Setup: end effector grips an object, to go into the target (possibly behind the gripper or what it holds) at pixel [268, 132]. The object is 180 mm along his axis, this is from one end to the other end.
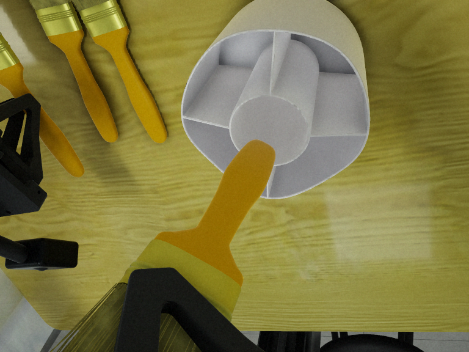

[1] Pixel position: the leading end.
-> (264, 145)

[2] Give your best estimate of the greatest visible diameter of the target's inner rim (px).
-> 77 px

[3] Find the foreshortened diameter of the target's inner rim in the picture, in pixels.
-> 67 px

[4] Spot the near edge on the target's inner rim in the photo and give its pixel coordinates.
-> (279, 98)

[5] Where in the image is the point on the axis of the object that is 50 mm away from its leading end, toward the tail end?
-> (242, 183)

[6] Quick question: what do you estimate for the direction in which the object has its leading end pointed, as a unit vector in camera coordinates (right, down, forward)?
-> [0.28, -0.44, 0.85]

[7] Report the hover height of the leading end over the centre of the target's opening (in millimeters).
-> 16.4 mm

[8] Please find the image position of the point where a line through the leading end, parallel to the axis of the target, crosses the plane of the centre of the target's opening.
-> (268, 132)

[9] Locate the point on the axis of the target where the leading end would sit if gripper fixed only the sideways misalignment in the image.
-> (264, 145)

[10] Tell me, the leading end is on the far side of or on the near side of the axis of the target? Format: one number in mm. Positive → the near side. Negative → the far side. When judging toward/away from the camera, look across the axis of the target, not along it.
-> 0.1

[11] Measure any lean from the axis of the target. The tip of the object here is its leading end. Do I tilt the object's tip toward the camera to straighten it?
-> Yes.

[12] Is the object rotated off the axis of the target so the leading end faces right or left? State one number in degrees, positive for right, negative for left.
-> 5

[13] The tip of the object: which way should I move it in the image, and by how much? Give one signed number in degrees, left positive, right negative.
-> 5°
